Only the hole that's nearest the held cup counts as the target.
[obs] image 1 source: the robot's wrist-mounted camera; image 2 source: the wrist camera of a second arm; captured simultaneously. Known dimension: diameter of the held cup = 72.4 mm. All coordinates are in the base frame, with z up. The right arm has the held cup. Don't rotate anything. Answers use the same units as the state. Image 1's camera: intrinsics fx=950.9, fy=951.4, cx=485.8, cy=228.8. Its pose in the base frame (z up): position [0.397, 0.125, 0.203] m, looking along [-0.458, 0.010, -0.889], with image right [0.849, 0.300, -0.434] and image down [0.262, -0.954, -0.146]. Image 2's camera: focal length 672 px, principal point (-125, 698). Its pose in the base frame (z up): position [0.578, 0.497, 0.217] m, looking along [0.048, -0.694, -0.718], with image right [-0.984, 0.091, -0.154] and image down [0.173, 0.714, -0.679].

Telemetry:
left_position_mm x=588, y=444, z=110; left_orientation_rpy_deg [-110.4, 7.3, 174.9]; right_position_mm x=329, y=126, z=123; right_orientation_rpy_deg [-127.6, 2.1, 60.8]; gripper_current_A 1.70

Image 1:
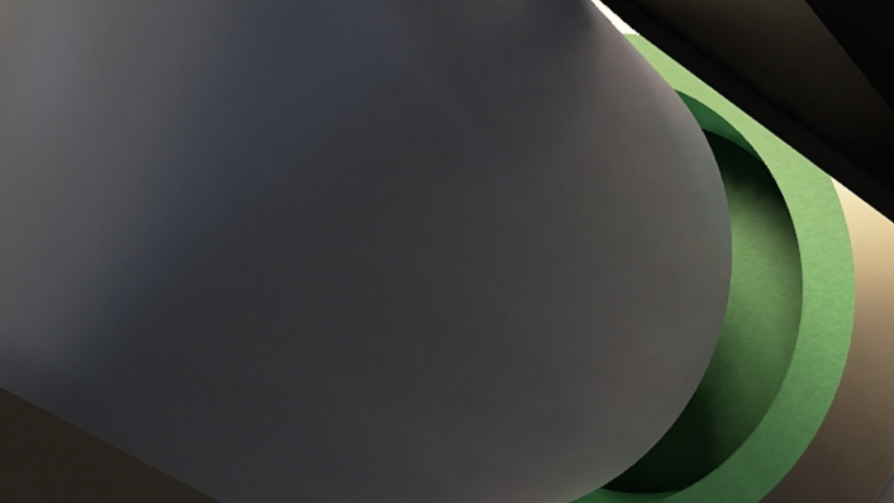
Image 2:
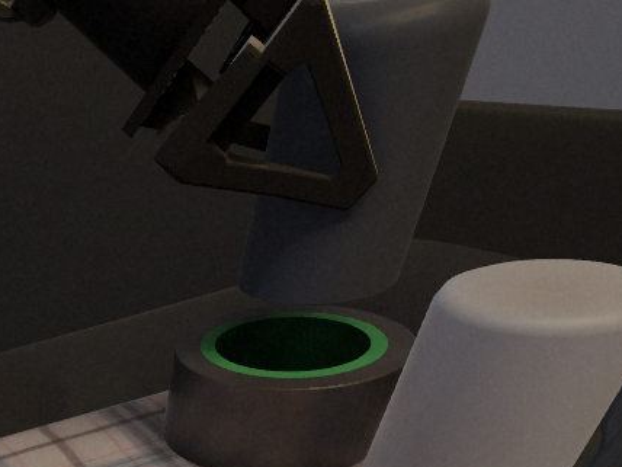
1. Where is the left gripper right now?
x=588, y=444, z=110
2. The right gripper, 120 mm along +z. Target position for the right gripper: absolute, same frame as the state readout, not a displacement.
x=329, y=126, z=243
